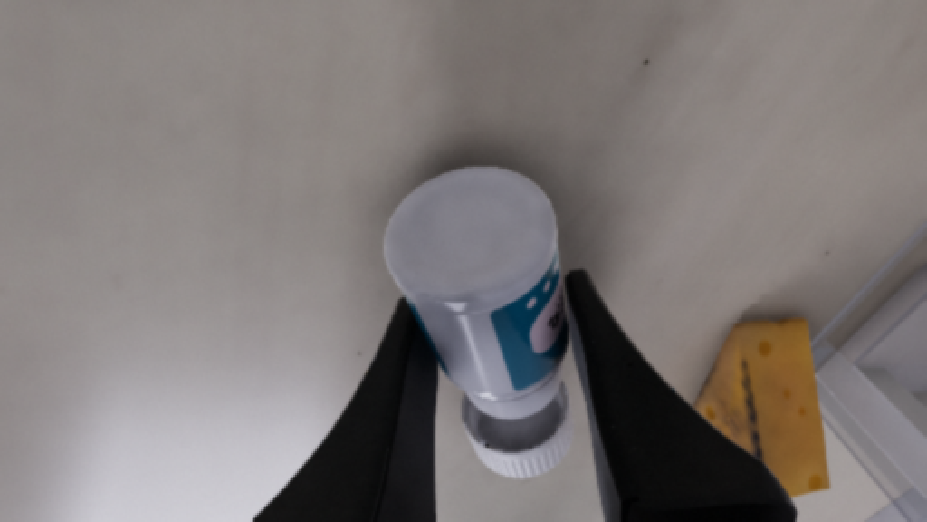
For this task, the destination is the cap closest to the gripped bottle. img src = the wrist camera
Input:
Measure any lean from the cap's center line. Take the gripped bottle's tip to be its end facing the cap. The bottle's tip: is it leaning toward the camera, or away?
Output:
away

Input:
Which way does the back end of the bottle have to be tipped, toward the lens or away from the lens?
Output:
Away from the lens
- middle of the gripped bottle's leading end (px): [511, 370]
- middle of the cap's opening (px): [513, 401]
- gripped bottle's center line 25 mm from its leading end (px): [498, 328]
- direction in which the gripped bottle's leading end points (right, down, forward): [0.21, 0.61, 0.76]
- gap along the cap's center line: 17.0 mm
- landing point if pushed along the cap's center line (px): [520, 400]
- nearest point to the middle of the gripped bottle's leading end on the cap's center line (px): [504, 372]
